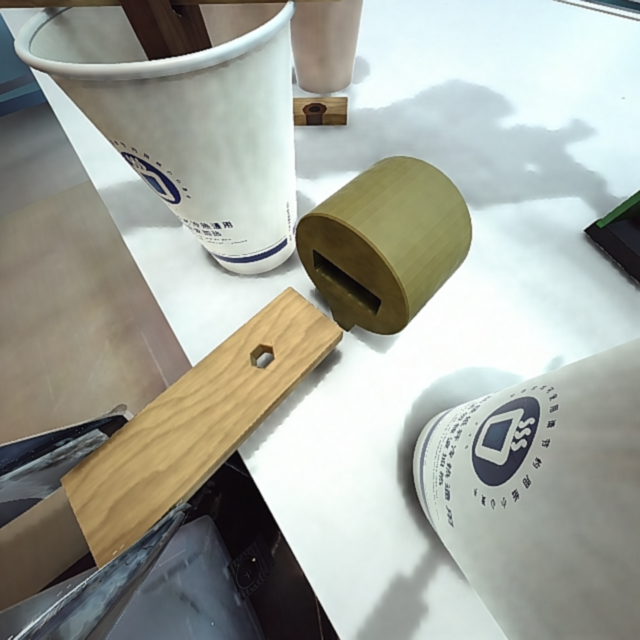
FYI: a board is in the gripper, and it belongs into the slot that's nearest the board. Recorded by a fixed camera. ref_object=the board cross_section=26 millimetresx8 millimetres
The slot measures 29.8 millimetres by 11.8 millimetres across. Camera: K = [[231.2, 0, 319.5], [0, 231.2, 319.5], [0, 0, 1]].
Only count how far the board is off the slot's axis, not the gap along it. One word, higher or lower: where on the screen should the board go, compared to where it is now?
higher
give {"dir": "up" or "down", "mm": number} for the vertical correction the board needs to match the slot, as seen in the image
{"dir": "up", "mm": 1}
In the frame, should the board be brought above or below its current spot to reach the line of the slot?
Above
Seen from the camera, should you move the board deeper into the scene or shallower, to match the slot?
Shallower
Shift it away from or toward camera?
Toward
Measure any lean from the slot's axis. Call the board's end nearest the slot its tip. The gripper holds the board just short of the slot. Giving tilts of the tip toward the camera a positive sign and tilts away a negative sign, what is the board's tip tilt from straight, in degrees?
-2.5°
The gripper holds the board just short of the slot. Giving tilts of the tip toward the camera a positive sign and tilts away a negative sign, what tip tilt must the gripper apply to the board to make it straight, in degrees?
+2.5°
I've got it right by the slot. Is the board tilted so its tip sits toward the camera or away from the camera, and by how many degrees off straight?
Tip away from the camera, 2.5°
